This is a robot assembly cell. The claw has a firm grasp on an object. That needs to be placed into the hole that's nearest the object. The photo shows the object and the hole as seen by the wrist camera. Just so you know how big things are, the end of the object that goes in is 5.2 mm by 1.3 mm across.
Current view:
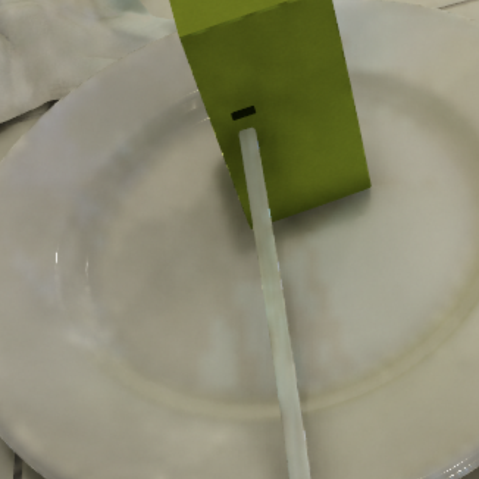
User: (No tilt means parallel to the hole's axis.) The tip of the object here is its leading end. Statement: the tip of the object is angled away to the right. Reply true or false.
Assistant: true

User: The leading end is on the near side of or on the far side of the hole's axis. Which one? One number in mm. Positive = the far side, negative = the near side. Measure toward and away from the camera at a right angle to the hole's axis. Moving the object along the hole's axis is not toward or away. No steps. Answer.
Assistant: 3

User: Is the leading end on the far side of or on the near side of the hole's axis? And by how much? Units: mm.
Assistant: 3 mm to the far side

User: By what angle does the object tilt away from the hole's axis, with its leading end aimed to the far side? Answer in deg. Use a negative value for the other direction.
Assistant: -14

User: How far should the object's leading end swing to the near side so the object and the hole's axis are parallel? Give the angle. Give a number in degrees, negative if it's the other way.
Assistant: -14
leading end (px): (246, 130)
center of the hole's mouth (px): (243, 113)
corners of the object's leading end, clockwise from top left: (238, 131), (254, 126), (255, 129), (239, 133)
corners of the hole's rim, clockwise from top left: (230, 113), (253, 105), (256, 113), (233, 121)
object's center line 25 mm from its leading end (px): (258, 207)
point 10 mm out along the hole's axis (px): (251, 135)
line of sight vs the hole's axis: 39°

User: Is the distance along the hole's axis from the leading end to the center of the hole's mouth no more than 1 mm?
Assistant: no
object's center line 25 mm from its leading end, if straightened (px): (267, 190)
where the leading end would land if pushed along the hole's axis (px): (243, 121)
